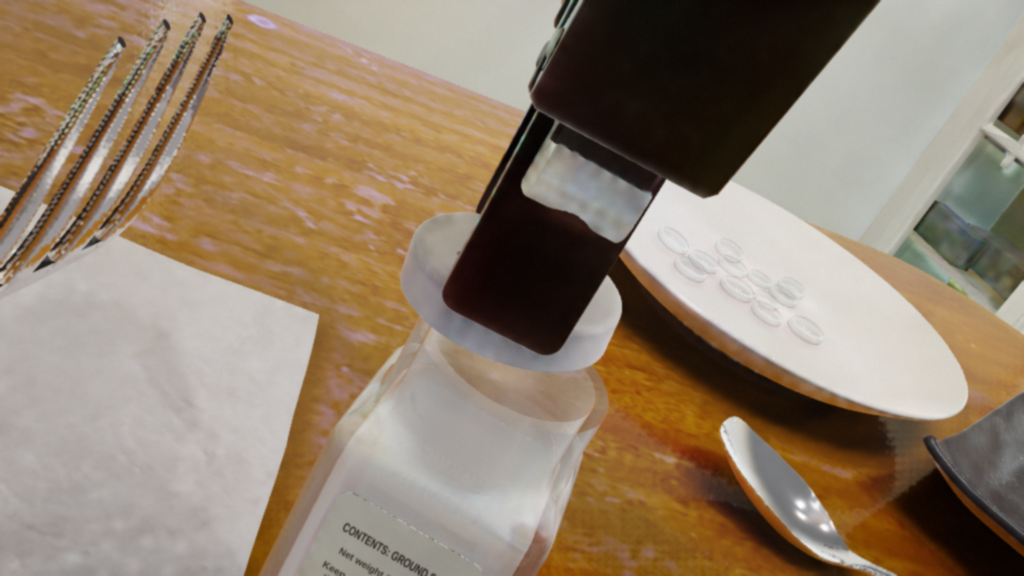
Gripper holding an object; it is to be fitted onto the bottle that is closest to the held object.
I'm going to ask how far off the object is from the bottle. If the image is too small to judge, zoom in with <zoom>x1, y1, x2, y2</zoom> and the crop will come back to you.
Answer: <zoom>300, 140, 720, 560</zoom>
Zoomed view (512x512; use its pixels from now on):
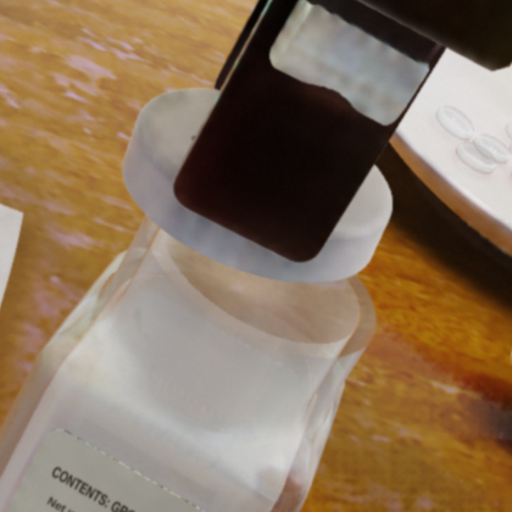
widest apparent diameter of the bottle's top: 258 px
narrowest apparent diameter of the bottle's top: 124 px
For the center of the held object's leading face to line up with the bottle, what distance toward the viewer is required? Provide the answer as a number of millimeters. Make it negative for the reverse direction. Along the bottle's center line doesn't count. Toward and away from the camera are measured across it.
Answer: 10.3
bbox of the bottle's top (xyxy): [144, 189, 376, 357]
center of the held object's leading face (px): x=249, y=203
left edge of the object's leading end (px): x=129, y=149
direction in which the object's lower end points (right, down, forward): [-0.33, 0.83, 0.44]
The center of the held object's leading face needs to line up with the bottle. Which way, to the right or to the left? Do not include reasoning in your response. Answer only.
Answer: right
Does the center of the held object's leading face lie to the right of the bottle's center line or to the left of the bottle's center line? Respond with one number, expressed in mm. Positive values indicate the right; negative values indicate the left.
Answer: -6.6
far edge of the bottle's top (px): x=290, y=217
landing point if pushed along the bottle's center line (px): x=241, y=217
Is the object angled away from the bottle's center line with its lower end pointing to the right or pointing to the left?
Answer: right
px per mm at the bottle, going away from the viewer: 3.3
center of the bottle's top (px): x=263, y=268
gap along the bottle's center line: 2.9 mm
